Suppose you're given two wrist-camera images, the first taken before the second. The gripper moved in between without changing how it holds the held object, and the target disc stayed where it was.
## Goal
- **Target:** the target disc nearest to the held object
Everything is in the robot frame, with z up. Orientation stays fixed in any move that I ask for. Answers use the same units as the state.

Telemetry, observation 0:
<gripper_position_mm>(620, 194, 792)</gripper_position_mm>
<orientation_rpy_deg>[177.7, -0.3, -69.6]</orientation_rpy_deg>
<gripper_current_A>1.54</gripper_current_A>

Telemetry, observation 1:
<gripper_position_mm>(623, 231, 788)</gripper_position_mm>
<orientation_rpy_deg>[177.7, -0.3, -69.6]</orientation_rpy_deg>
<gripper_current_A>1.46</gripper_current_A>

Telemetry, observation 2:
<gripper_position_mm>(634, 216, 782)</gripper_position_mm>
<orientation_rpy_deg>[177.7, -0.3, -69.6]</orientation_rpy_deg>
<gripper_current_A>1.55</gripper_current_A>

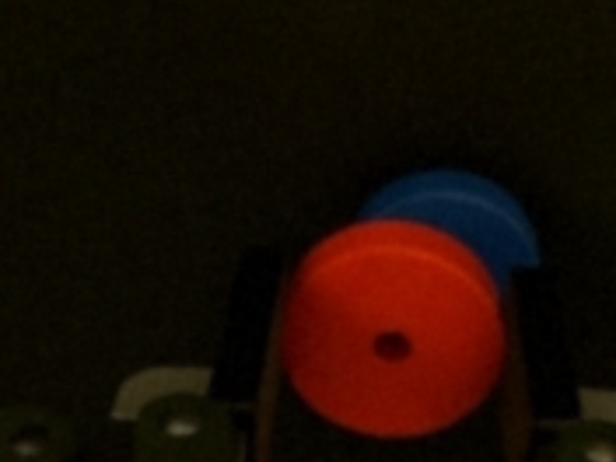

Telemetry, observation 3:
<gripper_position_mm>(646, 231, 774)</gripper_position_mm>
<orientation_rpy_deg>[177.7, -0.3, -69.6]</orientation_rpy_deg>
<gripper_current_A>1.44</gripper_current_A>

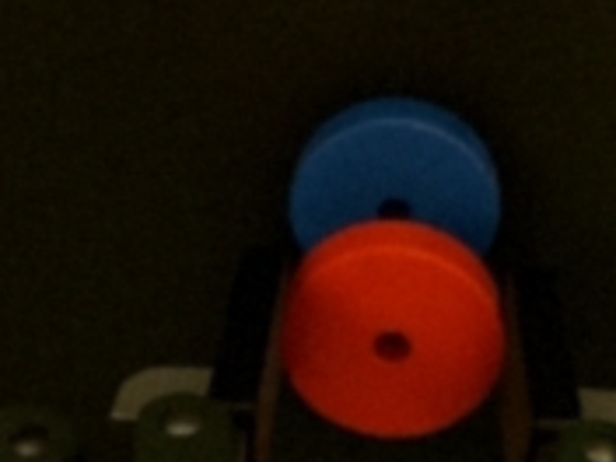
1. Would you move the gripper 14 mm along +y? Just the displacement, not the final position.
(0, 14, 0)

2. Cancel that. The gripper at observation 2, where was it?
(634, 216, 782)

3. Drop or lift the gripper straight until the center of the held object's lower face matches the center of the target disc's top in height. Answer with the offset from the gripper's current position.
(0, 0, -15)
